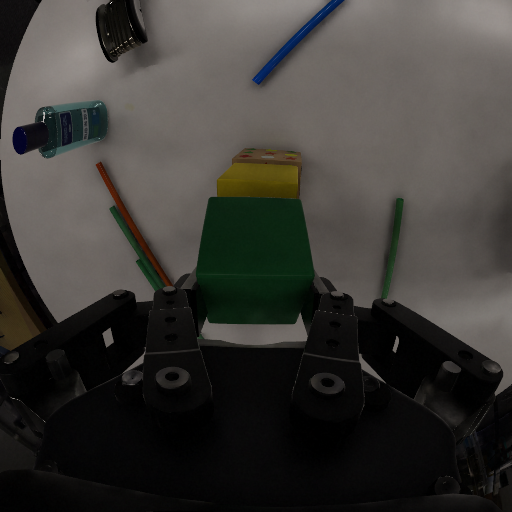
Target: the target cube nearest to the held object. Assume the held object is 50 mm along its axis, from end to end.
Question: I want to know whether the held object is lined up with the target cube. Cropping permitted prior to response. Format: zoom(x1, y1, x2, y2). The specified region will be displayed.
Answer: zoom(140, 150, 340, 350)
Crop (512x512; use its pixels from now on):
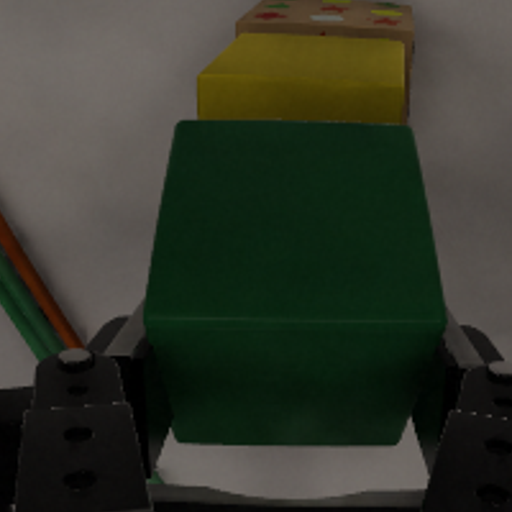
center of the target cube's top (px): [295, 175]
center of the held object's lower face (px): [291, 199]
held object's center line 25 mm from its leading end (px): [291, 287]
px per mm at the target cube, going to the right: 4.1
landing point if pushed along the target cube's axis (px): [298, 176]
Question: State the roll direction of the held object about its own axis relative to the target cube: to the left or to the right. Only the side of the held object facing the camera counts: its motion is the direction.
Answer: right
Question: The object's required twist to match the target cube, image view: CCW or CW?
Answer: CCW
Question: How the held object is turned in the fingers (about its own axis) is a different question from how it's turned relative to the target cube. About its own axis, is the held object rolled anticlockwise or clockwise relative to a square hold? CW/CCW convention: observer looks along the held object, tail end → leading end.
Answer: clockwise
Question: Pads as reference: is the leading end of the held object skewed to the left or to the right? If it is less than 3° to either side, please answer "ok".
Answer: ok
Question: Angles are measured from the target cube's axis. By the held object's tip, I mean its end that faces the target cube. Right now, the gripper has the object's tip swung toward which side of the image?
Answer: Left
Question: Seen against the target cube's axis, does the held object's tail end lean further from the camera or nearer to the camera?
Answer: further
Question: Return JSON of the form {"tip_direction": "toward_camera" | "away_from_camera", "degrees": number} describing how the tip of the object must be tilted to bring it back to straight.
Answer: {"tip_direction": "away_from_camera", "degrees": 17.2}
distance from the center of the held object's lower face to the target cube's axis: 0.8 mm
